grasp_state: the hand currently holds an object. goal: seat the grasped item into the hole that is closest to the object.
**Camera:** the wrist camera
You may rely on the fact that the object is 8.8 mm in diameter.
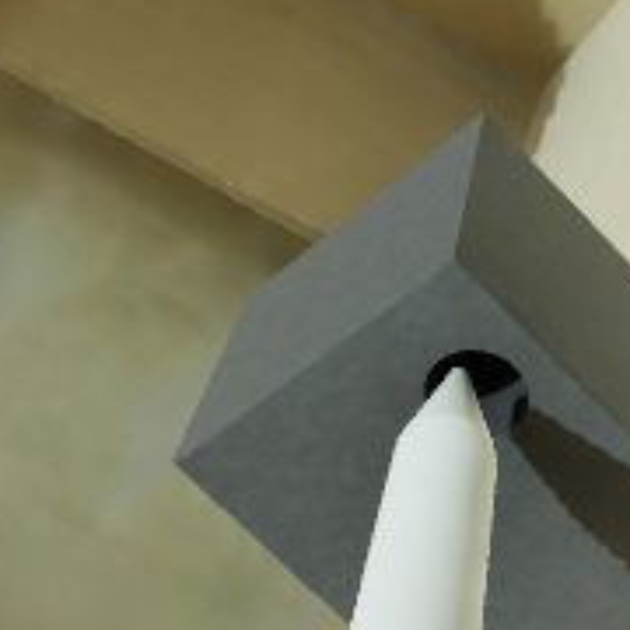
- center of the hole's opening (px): (476, 394)
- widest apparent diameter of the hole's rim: 107 px
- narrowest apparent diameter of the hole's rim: 86 px
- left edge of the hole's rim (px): (424, 384)
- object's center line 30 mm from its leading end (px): (430, 545)
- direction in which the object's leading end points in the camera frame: [0.16, -0.22, 0.96]
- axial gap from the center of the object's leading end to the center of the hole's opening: 1 mm
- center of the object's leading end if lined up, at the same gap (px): (475, 402)
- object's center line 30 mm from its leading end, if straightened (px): (420, 601)
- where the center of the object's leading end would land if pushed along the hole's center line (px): (461, 366)

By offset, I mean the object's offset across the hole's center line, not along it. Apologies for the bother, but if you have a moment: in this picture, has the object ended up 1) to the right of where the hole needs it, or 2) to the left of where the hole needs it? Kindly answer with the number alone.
2

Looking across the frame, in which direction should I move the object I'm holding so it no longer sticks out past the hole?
To the right.

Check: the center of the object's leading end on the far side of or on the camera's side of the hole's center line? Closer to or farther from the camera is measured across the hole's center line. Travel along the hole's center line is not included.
camera's side

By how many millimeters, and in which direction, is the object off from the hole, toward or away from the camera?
3 mm toward the camera

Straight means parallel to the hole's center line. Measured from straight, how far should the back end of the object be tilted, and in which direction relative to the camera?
10°, away from the camera

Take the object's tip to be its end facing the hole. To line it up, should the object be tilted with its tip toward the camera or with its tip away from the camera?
Tilt it 10° with its tip toward the camera.

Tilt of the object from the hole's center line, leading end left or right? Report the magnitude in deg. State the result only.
0 degrees
